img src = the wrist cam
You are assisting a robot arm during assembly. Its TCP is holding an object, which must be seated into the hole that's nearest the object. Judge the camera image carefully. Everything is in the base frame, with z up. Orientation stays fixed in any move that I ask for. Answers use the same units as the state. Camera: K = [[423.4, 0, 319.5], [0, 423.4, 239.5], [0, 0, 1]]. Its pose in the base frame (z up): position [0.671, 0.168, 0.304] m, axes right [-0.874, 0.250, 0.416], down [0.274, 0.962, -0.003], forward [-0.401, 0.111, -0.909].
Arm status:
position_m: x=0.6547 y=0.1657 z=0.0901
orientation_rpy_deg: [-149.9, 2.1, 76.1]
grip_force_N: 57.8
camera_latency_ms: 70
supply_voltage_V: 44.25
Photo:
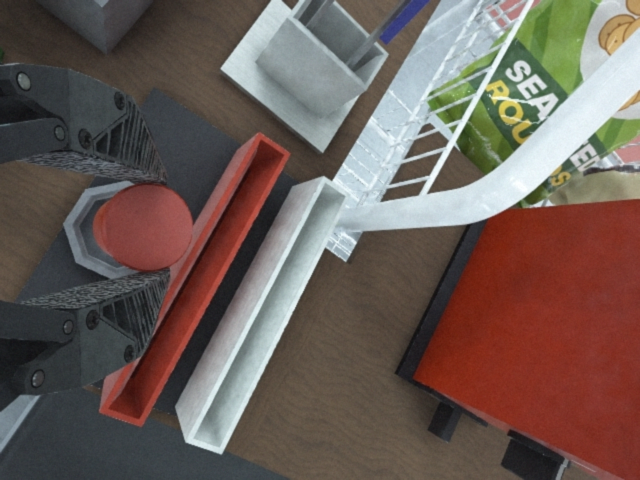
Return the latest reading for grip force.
57.8 N
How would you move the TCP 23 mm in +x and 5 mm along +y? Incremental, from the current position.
x=0.0230 y=0.0050 z=0.0000
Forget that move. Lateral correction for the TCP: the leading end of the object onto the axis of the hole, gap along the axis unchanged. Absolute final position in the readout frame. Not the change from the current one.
x=0.6577 y=0.1652 z=0.0901
